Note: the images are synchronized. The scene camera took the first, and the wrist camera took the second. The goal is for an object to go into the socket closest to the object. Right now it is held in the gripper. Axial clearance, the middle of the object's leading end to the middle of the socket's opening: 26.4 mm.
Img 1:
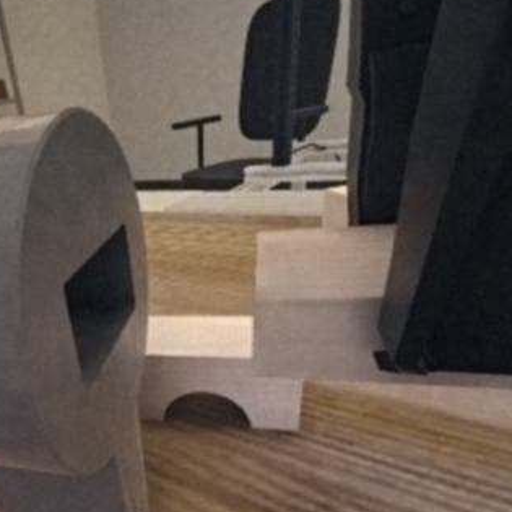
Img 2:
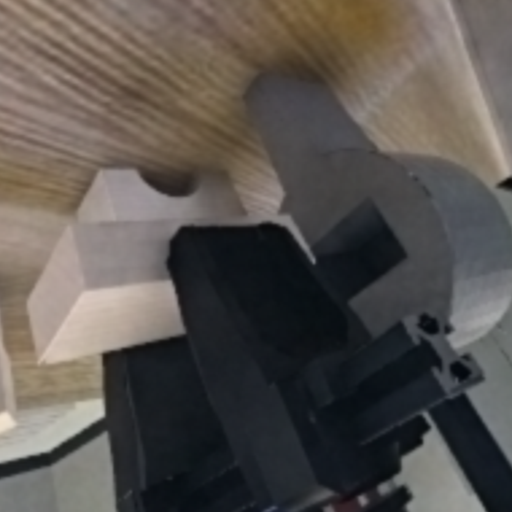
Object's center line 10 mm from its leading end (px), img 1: (315, 296)
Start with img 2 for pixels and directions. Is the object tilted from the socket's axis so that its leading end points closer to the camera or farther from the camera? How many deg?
0°
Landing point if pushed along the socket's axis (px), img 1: (116, 298)
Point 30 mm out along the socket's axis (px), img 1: (276, 297)
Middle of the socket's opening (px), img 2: (348, 257)
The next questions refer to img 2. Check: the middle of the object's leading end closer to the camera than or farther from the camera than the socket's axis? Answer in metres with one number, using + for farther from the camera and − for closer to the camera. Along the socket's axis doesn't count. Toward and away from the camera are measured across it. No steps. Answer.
0.0050
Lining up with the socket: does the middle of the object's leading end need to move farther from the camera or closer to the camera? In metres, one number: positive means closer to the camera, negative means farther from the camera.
0.0050
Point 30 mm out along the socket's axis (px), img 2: (276, 266)
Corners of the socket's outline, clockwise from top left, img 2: (299, 257), (369, 195), (408, 256), (328, 315)
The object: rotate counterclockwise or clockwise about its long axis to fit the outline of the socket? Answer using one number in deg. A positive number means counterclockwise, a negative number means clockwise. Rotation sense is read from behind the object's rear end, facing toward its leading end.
-3
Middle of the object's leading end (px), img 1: (254, 297)
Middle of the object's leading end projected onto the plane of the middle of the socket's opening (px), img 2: (335, 259)
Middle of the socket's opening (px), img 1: (107, 298)
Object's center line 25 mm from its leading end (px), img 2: (197, 277)
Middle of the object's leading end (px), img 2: (273, 267)
